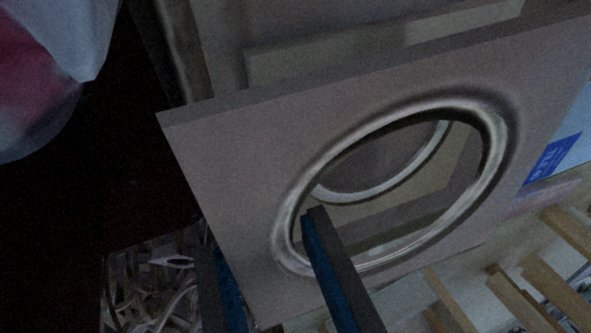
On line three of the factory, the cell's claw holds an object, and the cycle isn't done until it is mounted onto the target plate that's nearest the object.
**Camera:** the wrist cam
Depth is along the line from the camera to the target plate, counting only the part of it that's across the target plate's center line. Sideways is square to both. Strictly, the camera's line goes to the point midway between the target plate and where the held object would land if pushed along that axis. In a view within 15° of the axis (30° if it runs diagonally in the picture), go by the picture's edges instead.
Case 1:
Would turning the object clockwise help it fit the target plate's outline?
Yes.
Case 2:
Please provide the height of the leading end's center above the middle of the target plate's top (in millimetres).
44.7
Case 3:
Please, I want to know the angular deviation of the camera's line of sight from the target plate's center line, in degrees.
53
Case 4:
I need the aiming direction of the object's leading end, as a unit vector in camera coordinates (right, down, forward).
[-0.32, -0.67, 0.67]
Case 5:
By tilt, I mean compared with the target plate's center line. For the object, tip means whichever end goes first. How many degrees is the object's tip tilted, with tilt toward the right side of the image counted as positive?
2°
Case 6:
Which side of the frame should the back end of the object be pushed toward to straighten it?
Right
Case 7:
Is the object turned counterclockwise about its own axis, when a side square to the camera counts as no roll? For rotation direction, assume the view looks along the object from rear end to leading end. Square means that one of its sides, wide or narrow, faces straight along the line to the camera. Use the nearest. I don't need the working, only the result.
No
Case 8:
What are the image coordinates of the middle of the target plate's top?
(380, 144)
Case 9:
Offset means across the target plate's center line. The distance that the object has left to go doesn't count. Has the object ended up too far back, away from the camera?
No
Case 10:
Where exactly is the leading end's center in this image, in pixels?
(388, 202)
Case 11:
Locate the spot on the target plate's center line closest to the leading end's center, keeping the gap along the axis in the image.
(436, 207)
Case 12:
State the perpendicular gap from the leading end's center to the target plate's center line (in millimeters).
31.6
